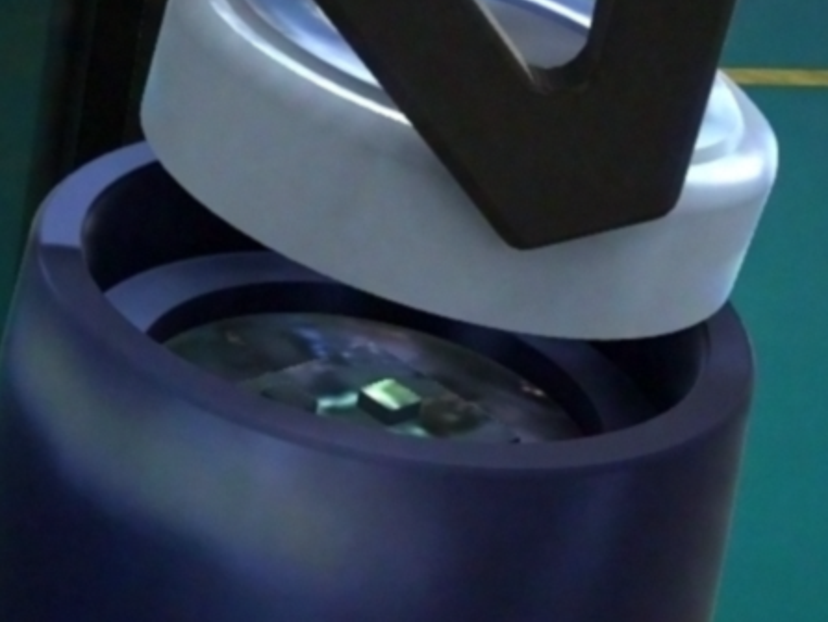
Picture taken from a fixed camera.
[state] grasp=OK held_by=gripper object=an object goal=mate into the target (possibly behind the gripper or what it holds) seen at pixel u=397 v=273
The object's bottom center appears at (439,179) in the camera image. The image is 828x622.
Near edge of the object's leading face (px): (413,307)
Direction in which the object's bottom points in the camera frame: [-0.26, 0.88, 0.38]
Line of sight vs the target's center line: 64.9°
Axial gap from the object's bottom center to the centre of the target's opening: 0.0095 m
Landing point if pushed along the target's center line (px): (420,265)
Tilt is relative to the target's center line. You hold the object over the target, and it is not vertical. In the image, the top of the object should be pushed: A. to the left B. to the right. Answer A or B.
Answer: A
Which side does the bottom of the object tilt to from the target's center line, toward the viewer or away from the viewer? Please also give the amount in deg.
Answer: Toward, 0.7°
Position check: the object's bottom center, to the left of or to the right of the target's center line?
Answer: Right
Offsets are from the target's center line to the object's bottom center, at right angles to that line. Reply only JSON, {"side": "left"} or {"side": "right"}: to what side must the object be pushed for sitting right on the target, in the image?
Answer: {"side": "left"}
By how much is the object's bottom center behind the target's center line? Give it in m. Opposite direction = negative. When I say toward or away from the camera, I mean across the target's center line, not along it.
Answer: 0.0030
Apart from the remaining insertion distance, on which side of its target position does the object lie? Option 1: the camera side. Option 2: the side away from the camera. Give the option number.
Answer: 2
